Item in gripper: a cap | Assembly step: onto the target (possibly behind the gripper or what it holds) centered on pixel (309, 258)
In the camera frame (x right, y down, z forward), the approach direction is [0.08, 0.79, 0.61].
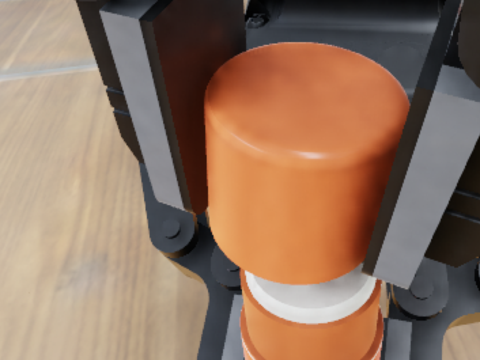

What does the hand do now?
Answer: Tilt the cap's back end 6° to the left and 5° away from the viewer, pivoting on its bottom. Shift the cap 0.0025 m to the right and 0.0010 m toward the viewer. Then push it straight on.
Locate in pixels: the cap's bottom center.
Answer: (293, 214)
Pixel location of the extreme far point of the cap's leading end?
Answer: (292, 158)
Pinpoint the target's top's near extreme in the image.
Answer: (312, 313)
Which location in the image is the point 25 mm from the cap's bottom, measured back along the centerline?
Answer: (308, 87)
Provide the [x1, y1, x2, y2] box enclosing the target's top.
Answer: [244, 213, 375, 311]
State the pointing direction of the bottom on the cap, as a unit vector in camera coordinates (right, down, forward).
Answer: [-0.03, 0.73, 0.68]
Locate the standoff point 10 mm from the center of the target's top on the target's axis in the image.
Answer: (308, 215)
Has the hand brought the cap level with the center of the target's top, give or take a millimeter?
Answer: no
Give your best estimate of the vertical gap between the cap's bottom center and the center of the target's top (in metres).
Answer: 0.0095 m
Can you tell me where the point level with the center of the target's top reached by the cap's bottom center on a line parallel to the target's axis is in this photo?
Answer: (295, 254)
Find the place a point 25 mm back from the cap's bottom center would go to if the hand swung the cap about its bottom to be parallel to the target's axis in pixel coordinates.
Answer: (286, 78)
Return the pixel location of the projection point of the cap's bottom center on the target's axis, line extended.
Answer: (308, 218)
